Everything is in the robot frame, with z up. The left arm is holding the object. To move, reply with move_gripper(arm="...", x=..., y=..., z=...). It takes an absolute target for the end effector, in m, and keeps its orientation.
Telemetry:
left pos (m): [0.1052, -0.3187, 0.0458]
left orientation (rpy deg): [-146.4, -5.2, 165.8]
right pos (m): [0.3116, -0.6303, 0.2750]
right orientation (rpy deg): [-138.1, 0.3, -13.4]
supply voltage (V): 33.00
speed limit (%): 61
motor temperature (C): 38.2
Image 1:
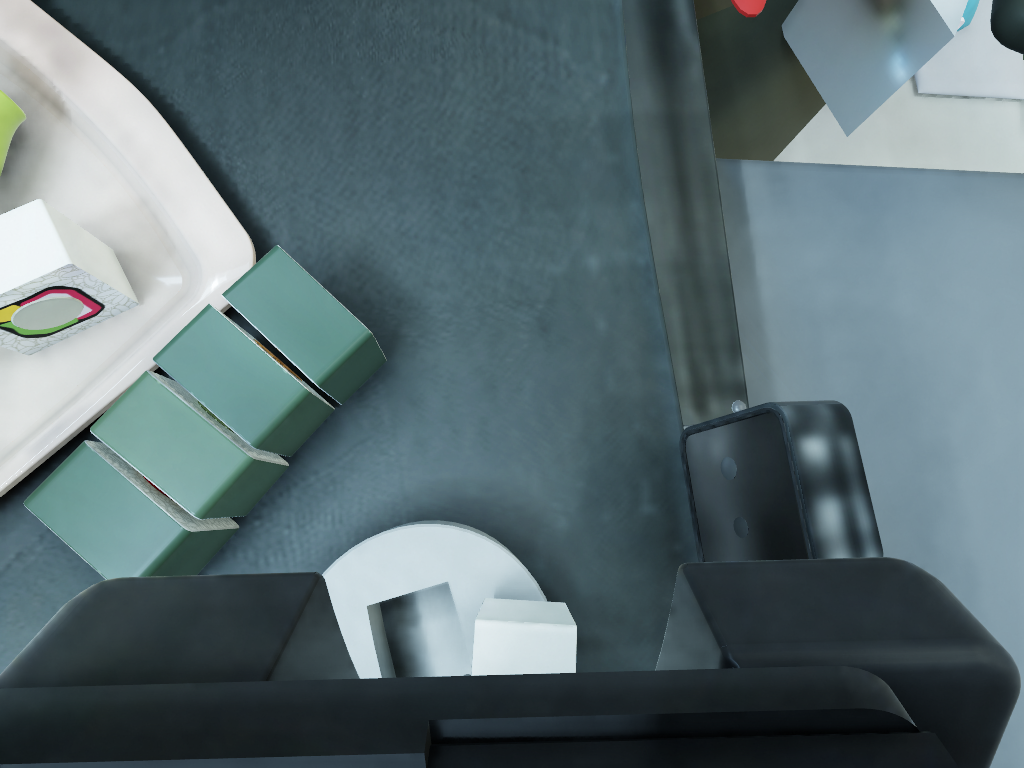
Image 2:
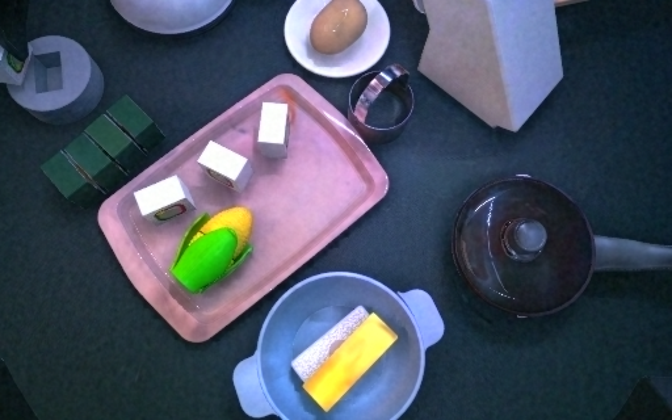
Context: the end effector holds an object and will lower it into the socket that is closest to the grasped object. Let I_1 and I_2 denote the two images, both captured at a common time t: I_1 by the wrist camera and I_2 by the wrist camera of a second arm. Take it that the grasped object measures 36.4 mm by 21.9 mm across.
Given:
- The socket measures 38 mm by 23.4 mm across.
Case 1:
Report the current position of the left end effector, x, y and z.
[0.1052, -0.3187, 0.0458]

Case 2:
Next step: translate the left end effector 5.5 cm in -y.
move_gripper(arm="left", x=0.1052, y=-0.3737, z=0.0458)
